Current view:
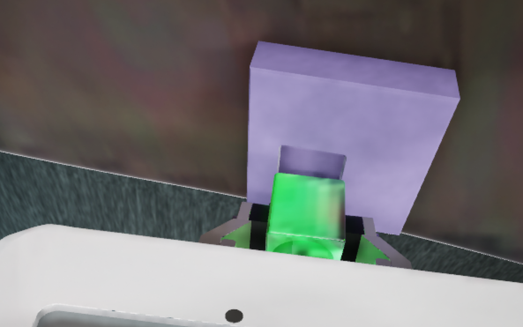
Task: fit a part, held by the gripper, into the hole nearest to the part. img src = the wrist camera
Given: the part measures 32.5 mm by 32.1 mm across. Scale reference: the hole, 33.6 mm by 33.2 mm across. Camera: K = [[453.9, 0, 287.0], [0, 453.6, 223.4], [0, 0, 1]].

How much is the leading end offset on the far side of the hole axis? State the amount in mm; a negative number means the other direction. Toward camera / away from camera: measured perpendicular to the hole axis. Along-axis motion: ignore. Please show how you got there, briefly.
Leading end at (306, 198), hole at (309, 174)
Gap along the axis ≈ 20.1 mm
Pushed straight in, it lands at (310, 169)
Its miss has a component of 5.1 px to the near side
Scale that way ≈ 1.45 px/mm
Offset = 5.1 / 1.45 = 3.5 mm
Final answer: -3.5
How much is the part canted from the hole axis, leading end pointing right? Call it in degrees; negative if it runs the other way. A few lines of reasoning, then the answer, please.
Leading end at (306, 198)
30 mm back along its center line: (303, 250)
If it were straight, that would be at (299, 249)
The difference has a component of 4.0 px right
At about 2.32 px/mm, that's 4.0 / 2.32 = 1.7 mm
Its back end leans asin(1.7 / 30) = 3° that way, so its leading end points left
Final answer: -3
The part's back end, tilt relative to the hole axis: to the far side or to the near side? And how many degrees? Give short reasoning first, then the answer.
Leading end at (306, 198)
30 mm back along its center line: (303, 250)
If it were straight, that would be at (299, 249)
The difference has a component of 0.7 px to the far side
At about 1.39 px/mm, that's 0.7 / 1.39 = 0.5 mm
Its back end leans asin(0.5 / 30) = 1° that way, so its leading end points to the near side
Final answer: 1 deg to the far side
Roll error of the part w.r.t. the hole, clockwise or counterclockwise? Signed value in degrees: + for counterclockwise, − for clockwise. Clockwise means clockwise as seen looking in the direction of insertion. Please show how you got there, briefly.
Across its leading end, its midline runs from (272, 195) to (340, 202)
Matched to the hole, that would run from (272, 194) to (340, 202)
So it's rolled about 1° counterclockwise
Final answer: +1
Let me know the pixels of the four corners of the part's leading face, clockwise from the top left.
(274, 170), (346, 178), (335, 223), (271, 216)
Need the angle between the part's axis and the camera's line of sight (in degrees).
48
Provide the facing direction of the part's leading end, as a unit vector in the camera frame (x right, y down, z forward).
[0.08, -0.78, 0.62]
